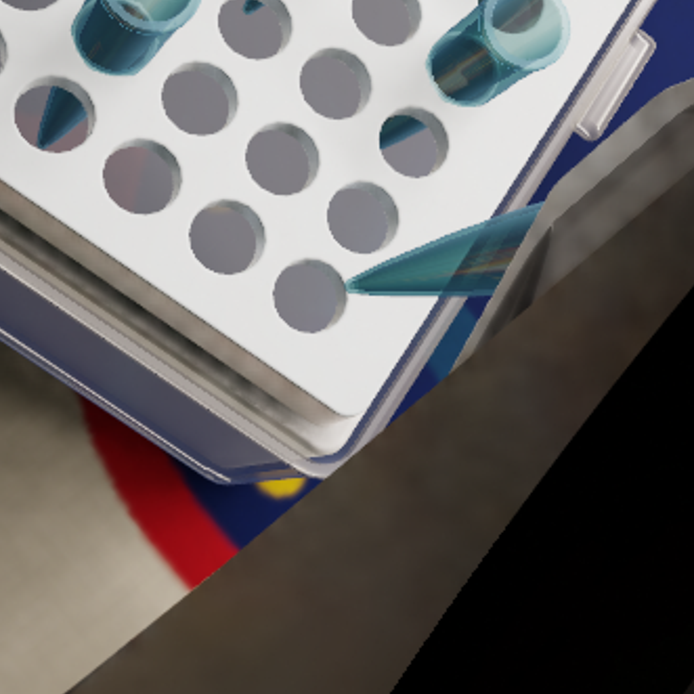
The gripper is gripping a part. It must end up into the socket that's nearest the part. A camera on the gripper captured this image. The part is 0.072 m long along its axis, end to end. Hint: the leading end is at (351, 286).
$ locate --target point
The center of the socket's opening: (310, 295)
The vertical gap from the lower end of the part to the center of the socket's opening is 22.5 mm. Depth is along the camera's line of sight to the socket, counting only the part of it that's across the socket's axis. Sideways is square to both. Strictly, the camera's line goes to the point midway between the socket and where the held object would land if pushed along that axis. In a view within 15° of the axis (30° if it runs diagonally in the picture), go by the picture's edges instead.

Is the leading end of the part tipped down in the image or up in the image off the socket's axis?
Up

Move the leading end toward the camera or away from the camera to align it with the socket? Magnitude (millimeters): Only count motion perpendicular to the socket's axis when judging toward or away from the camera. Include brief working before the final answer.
Leading end at (351, 286), socket at (310, 295)
Gap along the axis ≈ 22.5 mm
Pushed straight in, it lands at (290, 317)
Its miss has a component of 27.9 px toward the camera
Scale that way ≈ 9.23 px/mm
Offset = 27.9 / 9.23 = 3.0 mm
So: Away, 3.0 mm

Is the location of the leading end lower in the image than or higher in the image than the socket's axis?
Lower

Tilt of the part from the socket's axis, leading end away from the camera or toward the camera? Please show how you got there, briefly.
Leading end at (351, 286)
30 mm back along its center line: (483, 259)
If it were straight, that would be at (459, 231)
The difference has a component of 9.6 px away from the camera
At about 11.56 px/mm, that's 9.6 / 11.56 = 0.8 mm
Its tail end leans asin(0.8 / 30) = 2° that way, so its leading end points toward the camera
So: Toward
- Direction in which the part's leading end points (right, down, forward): [-0.48, 0.09, 0.87]
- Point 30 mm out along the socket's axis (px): (398, 249)
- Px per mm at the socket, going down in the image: 9.5
